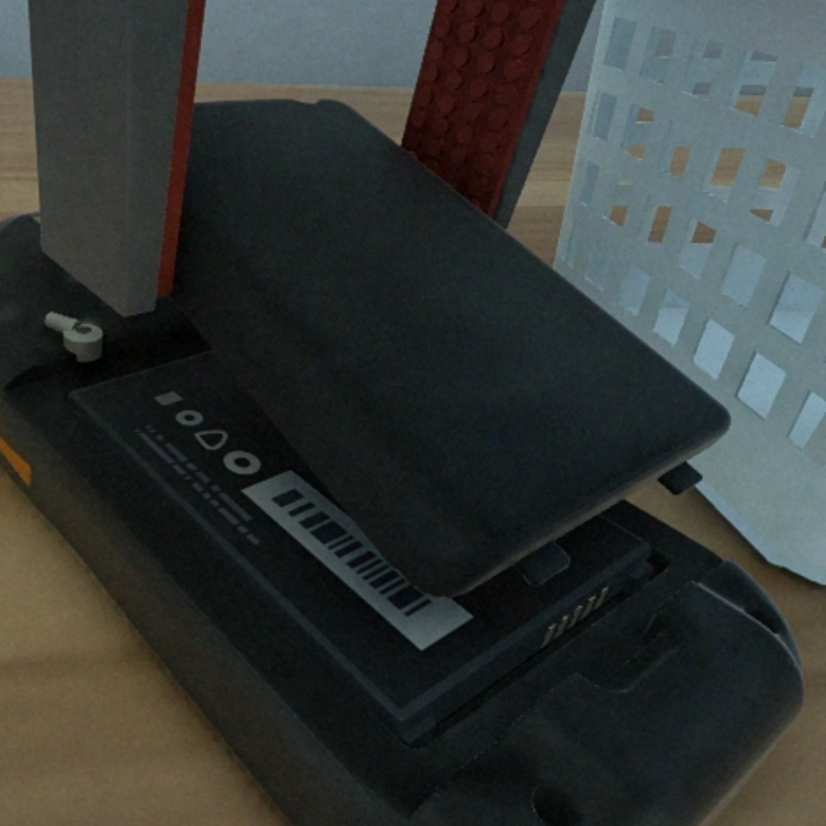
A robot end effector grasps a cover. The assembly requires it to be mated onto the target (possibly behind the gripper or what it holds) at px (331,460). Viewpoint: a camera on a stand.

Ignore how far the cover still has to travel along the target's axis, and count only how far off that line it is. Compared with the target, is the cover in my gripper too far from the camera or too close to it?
It's too far from the camera.

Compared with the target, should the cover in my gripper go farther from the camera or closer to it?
It should go closer to the camera.

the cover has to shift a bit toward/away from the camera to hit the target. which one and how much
toward, 10.9 mm

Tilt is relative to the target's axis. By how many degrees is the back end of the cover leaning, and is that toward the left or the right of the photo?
14.9°, toward the right.

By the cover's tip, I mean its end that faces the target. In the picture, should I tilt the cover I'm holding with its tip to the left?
No

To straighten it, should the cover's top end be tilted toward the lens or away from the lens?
Away from the lens, 8.9 degrees.

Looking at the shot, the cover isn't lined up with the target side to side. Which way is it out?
Right

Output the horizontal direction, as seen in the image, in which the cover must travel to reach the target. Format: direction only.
left

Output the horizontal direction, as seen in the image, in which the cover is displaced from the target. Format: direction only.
right
